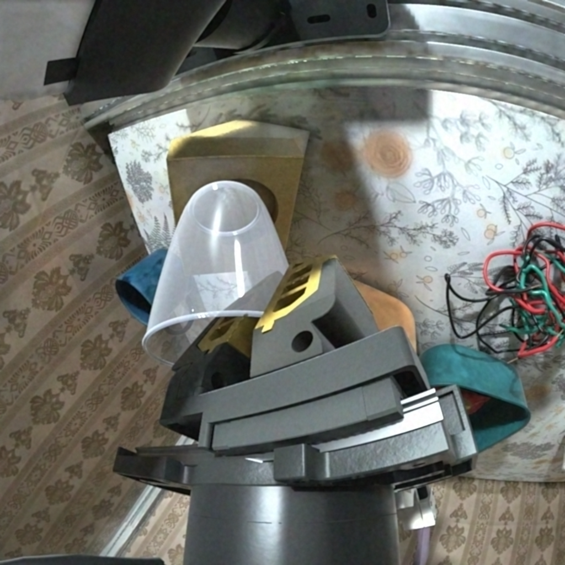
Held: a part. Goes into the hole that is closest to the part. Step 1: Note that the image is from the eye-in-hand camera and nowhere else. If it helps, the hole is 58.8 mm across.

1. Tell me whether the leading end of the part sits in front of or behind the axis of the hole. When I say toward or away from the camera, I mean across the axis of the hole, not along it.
In front
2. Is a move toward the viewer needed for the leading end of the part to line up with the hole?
No
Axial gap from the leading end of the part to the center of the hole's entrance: 4.2 mm
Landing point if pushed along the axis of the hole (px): (225, 205)
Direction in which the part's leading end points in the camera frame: [-0.13, -0.85, 0.52]
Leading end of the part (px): (225, 209)
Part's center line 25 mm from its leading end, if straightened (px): (227, 234)
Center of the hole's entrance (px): (237, 214)
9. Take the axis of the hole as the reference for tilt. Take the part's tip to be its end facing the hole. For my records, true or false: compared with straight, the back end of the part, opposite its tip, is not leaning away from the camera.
False
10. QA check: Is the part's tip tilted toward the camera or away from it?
The tip is tilted 6° toward the camera.
